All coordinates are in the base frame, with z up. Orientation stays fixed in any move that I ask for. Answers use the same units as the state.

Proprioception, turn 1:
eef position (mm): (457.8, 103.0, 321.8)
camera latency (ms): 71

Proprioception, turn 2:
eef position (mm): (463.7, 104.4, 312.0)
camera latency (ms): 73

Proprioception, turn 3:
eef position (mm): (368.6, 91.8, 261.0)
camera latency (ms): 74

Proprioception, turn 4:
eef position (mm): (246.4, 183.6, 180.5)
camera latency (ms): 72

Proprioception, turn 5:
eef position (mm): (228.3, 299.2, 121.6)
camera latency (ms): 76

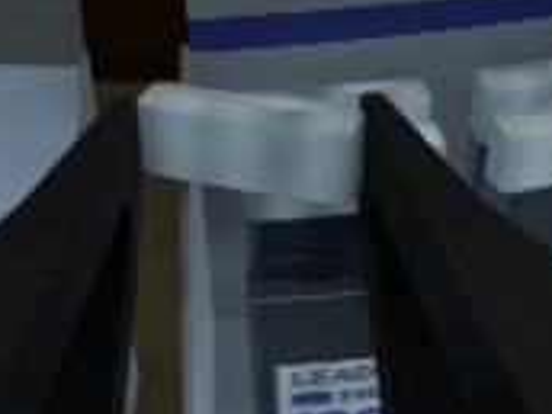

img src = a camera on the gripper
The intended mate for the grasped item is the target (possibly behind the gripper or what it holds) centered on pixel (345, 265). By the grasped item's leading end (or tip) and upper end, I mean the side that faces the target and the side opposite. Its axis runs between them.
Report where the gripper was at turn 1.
(457.8, 103.0, 321.8)
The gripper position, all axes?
(228.3, 299.2, 121.6)
